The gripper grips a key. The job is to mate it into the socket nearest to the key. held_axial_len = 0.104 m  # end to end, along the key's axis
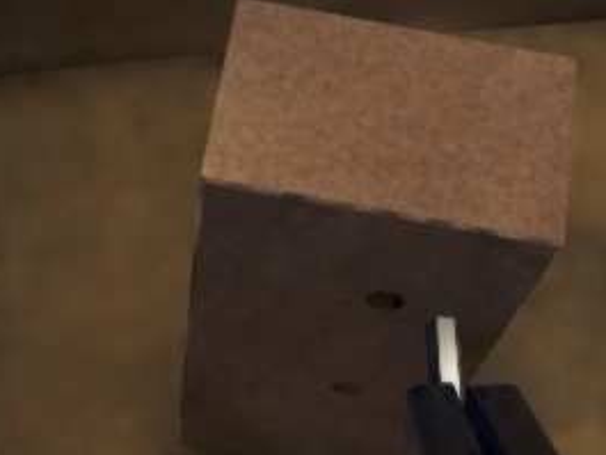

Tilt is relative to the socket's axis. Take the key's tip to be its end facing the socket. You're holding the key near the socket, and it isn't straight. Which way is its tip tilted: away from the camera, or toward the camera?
away

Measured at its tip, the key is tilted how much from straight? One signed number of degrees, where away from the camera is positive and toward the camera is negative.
+12.1°

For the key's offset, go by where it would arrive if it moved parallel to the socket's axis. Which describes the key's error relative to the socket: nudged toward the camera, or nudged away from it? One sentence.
It's nudged toward the camera.

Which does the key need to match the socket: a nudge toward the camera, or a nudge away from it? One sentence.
It needs a nudge away from the camera.

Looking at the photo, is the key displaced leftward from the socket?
No

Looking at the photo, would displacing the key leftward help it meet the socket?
Yes

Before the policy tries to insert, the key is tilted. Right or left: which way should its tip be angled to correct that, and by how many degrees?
Right, 7.8 degrees

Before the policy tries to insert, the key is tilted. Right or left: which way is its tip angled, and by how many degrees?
Left, 7.8 degrees

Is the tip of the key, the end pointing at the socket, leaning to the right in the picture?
No
